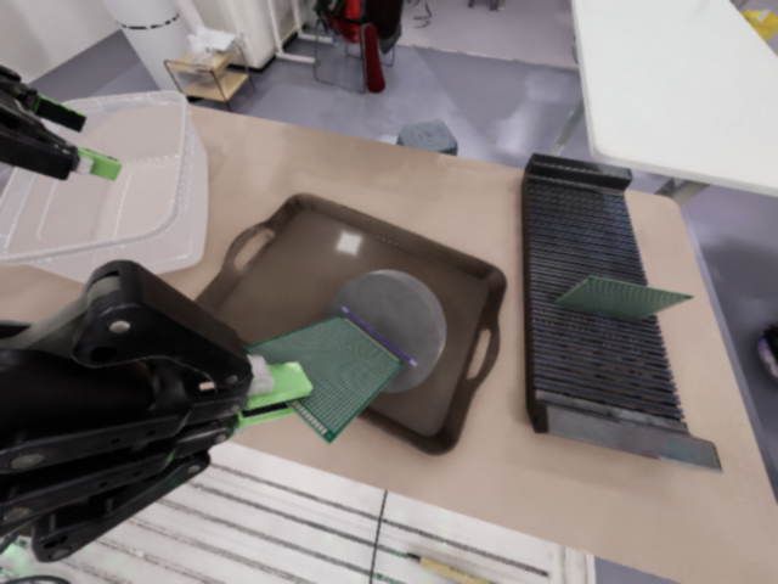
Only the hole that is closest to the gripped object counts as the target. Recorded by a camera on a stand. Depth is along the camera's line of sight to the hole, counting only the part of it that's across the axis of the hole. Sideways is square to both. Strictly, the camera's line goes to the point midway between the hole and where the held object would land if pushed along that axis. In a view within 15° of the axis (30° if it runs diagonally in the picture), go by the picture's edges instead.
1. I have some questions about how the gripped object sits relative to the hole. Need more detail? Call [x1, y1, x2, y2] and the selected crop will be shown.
[260, 260, 440, 440]
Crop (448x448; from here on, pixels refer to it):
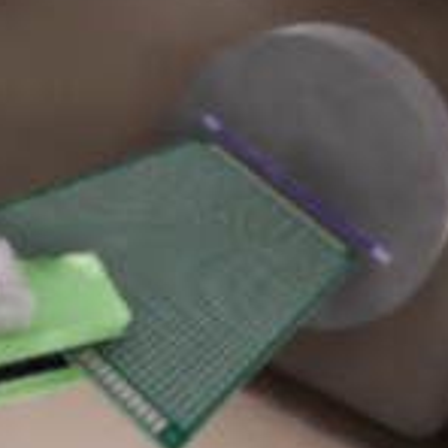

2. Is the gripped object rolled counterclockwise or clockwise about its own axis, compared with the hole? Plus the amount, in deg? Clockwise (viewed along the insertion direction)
counterclockwise, 1°

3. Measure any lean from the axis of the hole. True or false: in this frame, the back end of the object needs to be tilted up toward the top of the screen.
False

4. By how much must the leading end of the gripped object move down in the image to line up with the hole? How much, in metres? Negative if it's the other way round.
+0.001
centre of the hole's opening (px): x=293, y=186
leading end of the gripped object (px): x=278, y=194
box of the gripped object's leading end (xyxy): [202, 134, 360, 260]
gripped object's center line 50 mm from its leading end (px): x=210, y=235
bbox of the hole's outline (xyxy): [215, 124, 376, 252]
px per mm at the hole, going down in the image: 2.4
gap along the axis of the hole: 0.012 m
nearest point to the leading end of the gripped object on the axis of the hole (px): x=280, y=196
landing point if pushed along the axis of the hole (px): x=291, y=184
